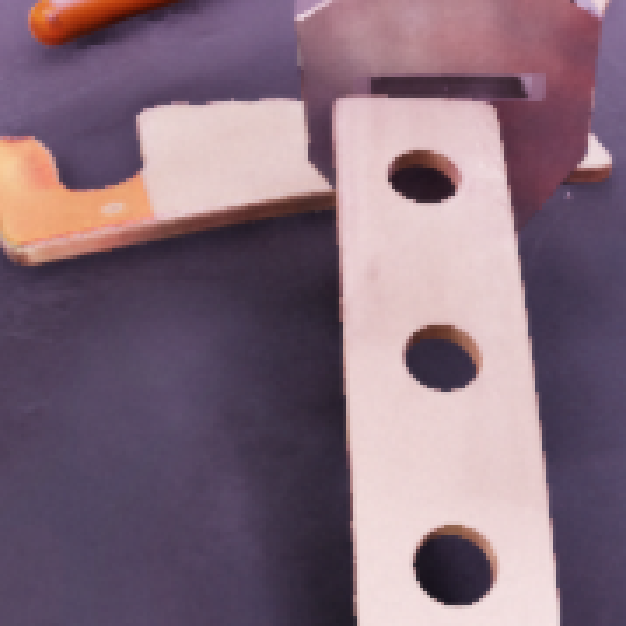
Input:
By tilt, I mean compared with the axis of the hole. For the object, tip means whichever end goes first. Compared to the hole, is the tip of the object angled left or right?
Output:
Right.

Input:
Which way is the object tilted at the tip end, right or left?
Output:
Right

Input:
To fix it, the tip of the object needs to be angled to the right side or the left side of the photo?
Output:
It needs to be angled to the left side.

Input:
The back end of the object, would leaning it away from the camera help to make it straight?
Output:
No

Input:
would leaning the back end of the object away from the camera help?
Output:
no

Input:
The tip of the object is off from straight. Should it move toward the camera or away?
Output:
away

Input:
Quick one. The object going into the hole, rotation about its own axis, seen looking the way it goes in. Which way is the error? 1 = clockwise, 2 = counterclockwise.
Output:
1

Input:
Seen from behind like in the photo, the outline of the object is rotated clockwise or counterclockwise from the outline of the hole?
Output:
clockwise

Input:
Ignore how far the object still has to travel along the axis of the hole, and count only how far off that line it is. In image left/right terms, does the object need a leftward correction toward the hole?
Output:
No

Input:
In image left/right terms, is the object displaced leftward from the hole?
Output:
Yes
